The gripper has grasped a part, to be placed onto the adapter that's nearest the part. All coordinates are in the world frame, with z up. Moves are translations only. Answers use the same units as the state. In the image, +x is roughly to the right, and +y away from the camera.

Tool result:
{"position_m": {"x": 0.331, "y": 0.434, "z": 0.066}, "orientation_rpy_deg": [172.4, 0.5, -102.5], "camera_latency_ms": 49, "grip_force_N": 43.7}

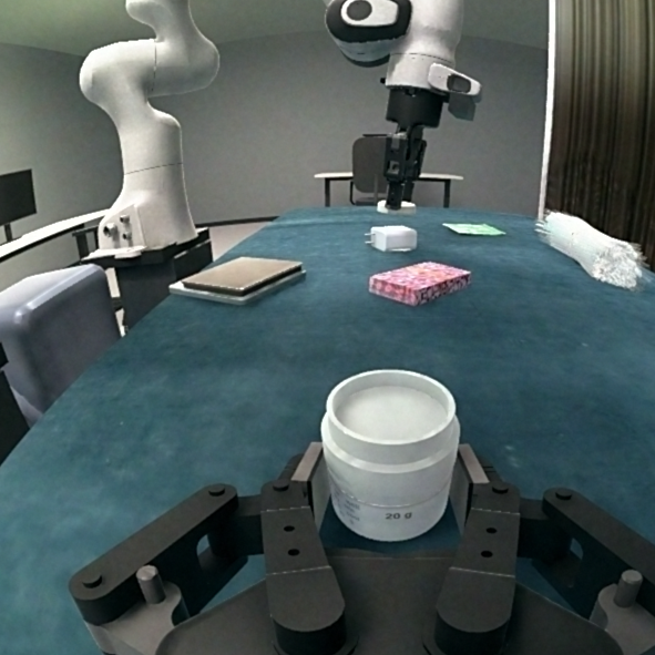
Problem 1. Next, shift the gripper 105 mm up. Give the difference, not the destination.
{"x": 0.000, "y": 0.000, "z": 0.105}
